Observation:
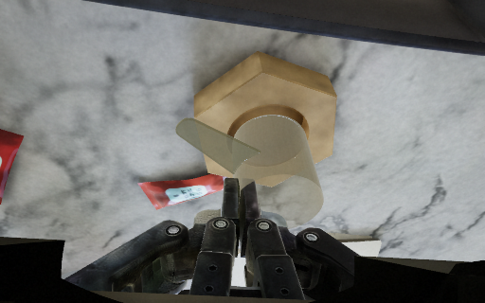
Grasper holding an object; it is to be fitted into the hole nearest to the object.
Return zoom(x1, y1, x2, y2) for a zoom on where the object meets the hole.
zoom(190, 50, 370, 230)
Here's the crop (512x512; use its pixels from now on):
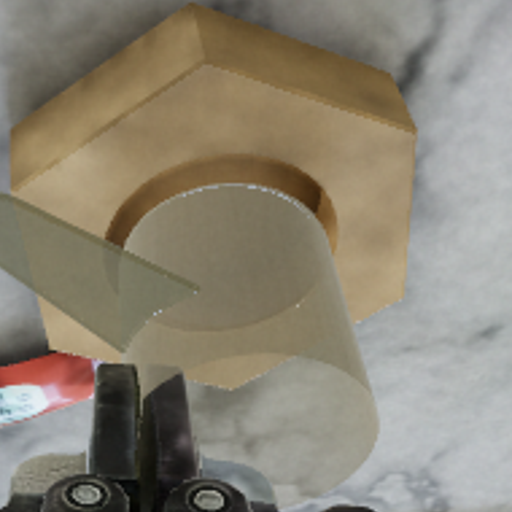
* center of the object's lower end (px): (223, 260)
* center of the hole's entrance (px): (221, 249)
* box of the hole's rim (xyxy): [103, 154, 338, 331]
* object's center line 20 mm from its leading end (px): (233, 328)
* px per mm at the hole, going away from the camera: 3.5
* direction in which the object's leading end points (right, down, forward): [-0.05, -0.69, 0.72]
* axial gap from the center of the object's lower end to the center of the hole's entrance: 3.4 mm
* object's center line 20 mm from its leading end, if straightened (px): (238, 328)
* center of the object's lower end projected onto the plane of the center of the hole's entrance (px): (221, 249)

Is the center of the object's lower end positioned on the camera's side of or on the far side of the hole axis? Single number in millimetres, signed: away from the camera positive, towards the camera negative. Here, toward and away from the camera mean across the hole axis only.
0.0

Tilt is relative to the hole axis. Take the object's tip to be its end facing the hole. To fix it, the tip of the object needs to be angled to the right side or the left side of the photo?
It needs to be angled to the left side.

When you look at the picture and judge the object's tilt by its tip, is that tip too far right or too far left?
The tip is too far right.
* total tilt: 3°
